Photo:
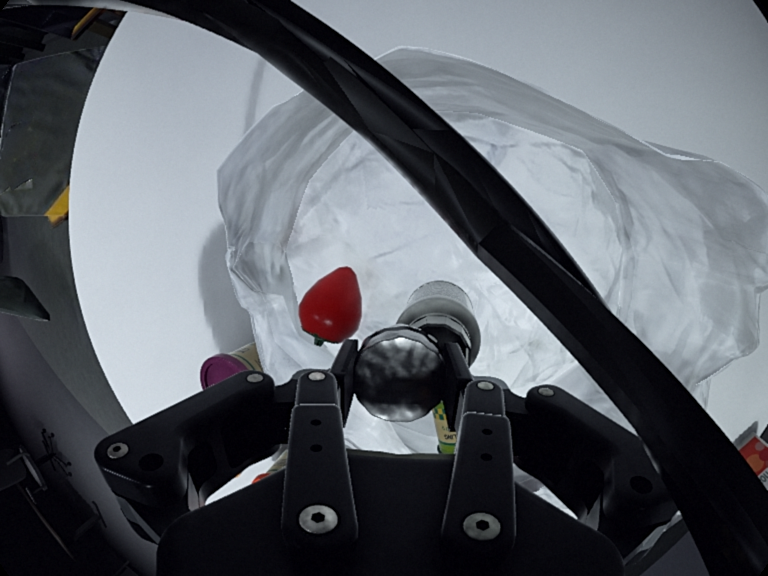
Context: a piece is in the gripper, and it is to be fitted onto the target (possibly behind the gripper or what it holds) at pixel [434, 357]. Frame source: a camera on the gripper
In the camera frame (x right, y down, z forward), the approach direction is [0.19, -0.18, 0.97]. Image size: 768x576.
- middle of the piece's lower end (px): (399, 367)
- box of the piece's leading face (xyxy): [354, 323, 445, 407]
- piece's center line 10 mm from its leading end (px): (399, 377)
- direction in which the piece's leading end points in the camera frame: [0.07, -0.16, 0.99]
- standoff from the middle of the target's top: 9.6 mm
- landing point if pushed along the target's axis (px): (402, 359)
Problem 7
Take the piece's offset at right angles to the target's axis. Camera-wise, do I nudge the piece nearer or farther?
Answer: nearer
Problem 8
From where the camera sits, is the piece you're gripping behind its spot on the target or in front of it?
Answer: Behind
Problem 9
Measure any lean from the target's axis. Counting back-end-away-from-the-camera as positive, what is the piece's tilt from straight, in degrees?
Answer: -3 degrees
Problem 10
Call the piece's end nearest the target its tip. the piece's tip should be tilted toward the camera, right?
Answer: yes
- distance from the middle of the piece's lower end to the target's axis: 14.9 mm
